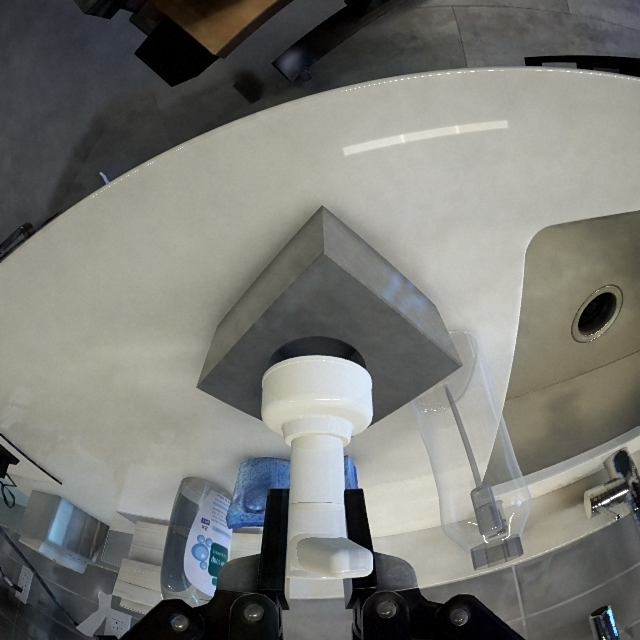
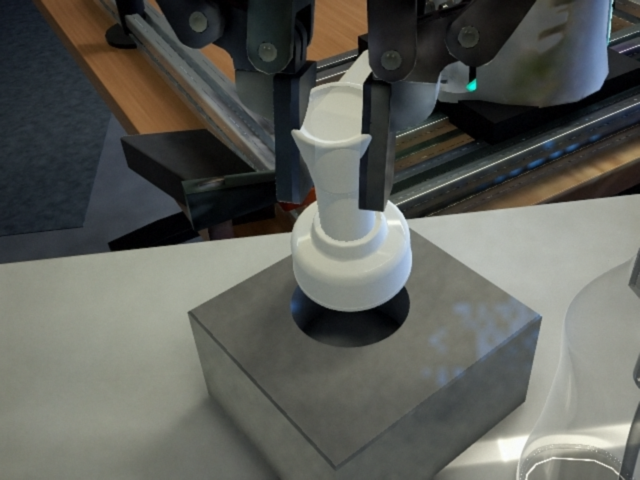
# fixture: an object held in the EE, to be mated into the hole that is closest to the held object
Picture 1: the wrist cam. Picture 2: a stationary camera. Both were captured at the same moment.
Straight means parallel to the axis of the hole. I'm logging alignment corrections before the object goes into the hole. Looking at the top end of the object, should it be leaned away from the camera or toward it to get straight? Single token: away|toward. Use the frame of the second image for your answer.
away
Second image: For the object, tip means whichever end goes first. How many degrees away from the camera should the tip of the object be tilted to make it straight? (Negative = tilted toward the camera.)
-12°
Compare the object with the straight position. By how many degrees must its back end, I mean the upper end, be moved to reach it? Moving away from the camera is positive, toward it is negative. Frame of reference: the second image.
+12°
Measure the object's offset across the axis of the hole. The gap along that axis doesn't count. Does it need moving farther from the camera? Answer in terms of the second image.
No.
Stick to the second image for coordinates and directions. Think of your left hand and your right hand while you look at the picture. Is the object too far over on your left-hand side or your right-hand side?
It's too far over on the right-hand side.
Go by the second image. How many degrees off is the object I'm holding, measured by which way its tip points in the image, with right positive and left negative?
3°
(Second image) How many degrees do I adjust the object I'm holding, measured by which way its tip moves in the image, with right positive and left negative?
-3°
